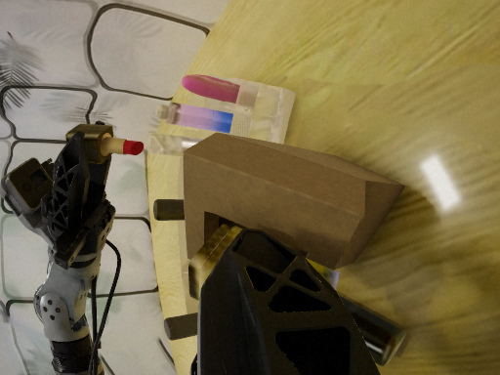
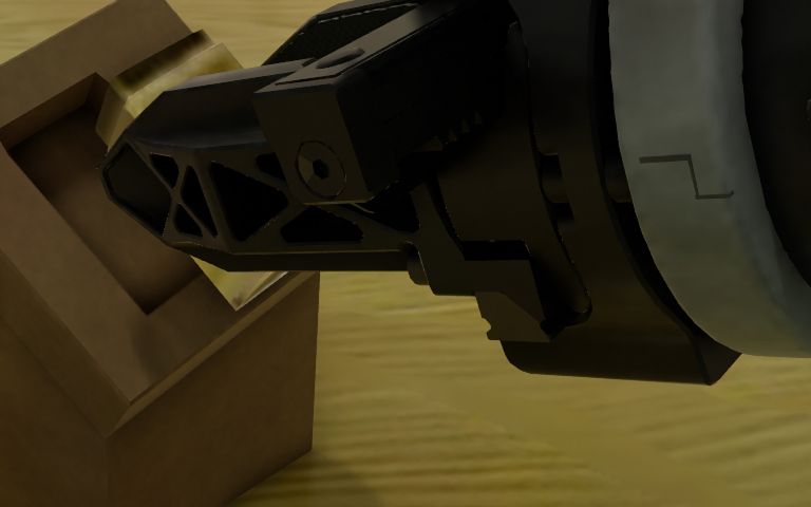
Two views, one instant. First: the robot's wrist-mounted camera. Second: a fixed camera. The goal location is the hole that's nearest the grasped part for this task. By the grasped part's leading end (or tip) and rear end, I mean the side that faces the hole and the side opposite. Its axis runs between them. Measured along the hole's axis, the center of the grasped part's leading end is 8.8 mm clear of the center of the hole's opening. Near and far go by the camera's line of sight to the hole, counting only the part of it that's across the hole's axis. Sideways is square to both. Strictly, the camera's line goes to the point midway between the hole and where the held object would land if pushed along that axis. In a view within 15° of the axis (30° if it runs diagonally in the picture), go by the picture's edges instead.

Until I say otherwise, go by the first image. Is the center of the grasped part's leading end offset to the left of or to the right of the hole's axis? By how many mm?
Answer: 9.9 mm right

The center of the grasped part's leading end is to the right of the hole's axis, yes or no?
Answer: Yes

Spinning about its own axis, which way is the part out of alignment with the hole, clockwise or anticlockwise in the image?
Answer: It's out clockwise.

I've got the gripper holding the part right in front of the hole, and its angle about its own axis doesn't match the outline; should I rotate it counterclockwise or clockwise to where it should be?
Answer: Rotate it 1.6° counterclockwise.

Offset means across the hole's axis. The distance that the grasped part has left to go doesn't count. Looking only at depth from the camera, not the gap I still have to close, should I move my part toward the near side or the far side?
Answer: Toward the far side.

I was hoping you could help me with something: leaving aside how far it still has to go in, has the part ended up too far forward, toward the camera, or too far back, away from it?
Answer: forward

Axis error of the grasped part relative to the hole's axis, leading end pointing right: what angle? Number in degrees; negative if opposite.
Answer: 1.2

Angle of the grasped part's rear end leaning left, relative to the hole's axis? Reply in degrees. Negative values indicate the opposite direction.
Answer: 1.2
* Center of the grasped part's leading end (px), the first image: (274,266)
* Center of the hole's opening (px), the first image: (250,252)
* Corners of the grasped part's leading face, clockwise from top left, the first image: (224,220), (341,270), (317,305), (219,260)
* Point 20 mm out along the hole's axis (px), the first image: (226,290)
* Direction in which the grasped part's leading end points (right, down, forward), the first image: [0.43, -0.45, 0.78]
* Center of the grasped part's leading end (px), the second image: (208,193)
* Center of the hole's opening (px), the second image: (121,189)
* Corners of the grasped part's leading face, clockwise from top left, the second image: (90,136), (183,82), (321,249), (234,312)
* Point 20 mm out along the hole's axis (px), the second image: (144,140)
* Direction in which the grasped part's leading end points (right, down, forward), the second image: [-0.38, 0.38, 0.84]
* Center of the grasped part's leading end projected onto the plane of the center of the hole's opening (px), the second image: (196,213)
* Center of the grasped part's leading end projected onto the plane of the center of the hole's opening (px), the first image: (282,249)
